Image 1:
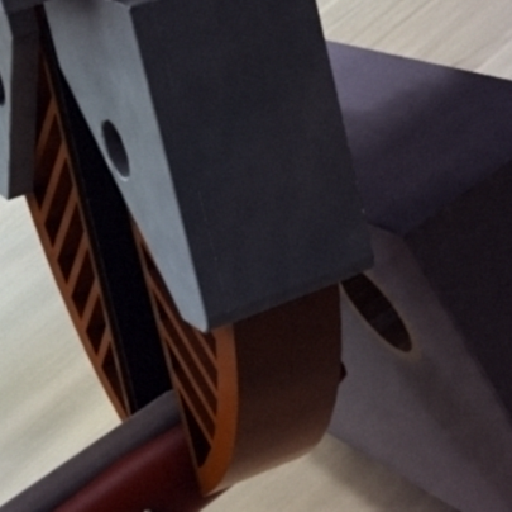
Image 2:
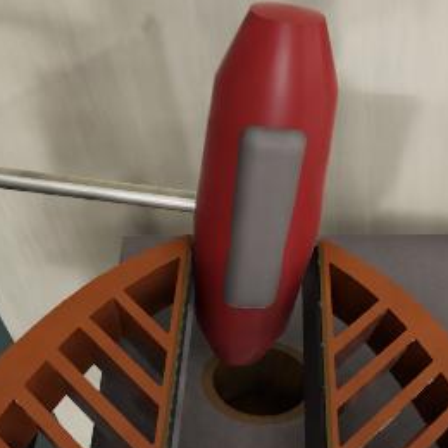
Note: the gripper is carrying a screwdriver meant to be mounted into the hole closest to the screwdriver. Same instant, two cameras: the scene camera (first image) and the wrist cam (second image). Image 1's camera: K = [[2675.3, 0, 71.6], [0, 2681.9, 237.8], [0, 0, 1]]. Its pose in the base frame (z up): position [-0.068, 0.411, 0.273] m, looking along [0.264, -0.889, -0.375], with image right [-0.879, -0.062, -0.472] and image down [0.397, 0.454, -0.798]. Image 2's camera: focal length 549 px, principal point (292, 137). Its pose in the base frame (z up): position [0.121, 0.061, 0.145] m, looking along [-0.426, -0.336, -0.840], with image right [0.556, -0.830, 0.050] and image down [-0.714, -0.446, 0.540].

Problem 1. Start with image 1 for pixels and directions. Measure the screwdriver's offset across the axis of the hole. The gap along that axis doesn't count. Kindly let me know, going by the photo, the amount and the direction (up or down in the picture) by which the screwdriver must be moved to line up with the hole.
Up, 2.4 mm
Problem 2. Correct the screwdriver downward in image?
No
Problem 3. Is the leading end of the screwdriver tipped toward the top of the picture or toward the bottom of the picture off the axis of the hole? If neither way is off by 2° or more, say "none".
none
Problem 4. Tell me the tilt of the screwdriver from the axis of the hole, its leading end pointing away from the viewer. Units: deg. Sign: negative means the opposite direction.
-1
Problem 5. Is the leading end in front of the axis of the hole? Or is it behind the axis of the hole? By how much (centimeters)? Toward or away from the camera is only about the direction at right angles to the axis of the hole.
0.66 cm in front
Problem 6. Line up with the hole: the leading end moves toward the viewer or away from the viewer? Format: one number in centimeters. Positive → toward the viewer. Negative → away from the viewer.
-0.66
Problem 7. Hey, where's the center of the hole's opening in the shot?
(372, 305)
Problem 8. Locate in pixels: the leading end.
(333, 350)
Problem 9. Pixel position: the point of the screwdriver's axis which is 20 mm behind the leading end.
(239, 414)
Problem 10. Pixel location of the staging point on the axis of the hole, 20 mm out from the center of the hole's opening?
(281, 370)
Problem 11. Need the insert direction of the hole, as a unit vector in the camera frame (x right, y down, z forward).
[0.82, -0.56, 0.16]
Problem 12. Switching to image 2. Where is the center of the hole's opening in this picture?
(261, 379)
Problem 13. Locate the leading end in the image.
(237, 351)
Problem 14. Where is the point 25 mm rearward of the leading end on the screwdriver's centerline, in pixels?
(248, 278)
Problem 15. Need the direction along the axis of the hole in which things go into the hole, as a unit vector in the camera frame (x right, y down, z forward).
[-0.13, 0.84, 0.53]
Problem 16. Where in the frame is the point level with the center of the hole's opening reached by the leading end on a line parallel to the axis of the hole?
(233, 381)
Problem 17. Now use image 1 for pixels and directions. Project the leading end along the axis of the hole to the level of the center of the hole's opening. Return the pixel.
(388, 311)
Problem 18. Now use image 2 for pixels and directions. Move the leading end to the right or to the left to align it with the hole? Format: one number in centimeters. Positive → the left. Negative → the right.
-0.69
